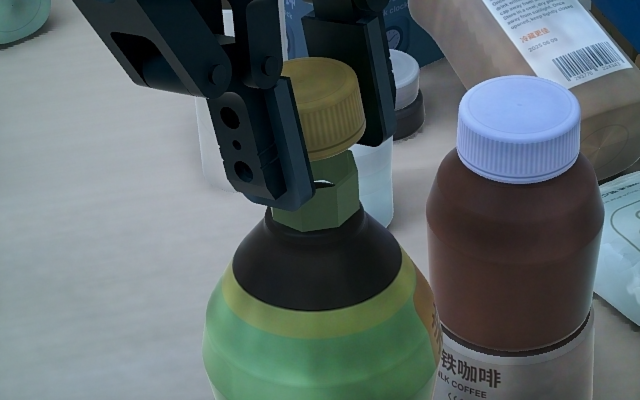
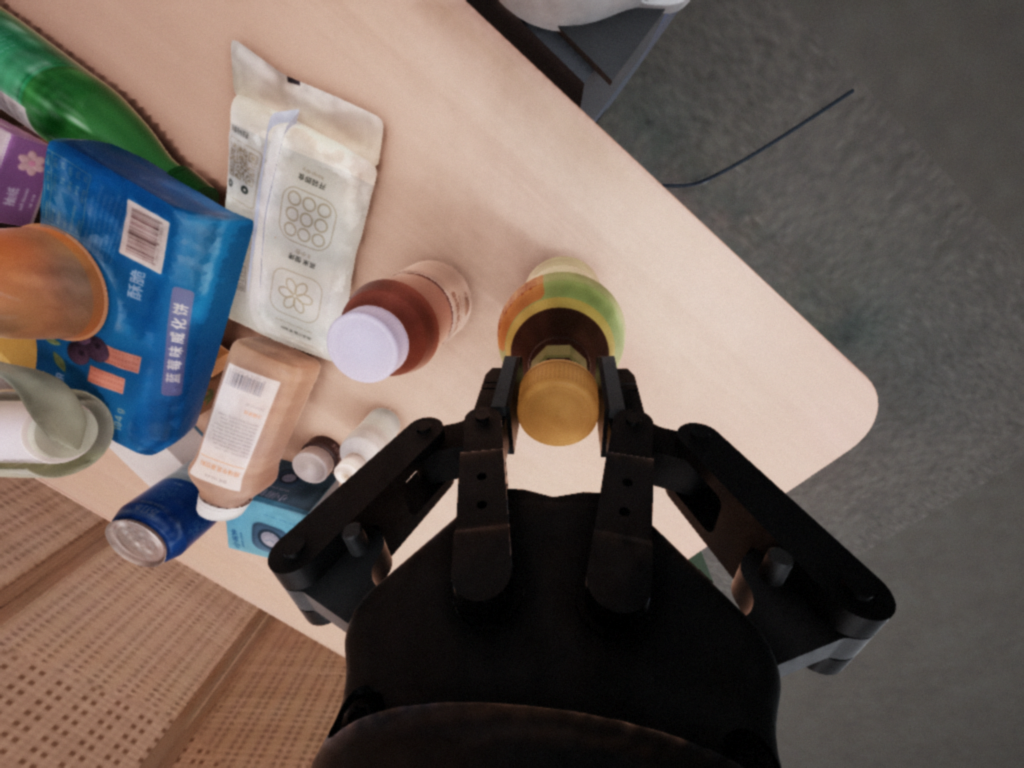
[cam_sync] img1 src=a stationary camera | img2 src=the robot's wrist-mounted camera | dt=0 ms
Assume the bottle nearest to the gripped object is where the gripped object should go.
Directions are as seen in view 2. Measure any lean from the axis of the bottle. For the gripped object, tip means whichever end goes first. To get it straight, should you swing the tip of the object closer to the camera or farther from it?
farther
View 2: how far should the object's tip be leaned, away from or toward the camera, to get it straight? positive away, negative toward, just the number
+6°
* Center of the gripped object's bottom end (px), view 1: (308, 134)
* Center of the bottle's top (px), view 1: (311, 166)
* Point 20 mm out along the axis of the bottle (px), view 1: (308, 106)
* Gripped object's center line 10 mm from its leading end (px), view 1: (304, 102)
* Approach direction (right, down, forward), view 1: [0.05, 0.81, 0.59]
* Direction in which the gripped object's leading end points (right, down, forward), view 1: [0.13, 0.84, 0.53]
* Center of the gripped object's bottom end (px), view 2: (558, 392)
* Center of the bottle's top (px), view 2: (558, 381)
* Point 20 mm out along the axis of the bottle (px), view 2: (557, 402)
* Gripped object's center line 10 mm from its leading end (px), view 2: (557, 406)
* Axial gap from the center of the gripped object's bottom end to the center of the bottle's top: 10.7 mm
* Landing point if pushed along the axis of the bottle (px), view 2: (558, 382)
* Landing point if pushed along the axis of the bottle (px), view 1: (310, 165)
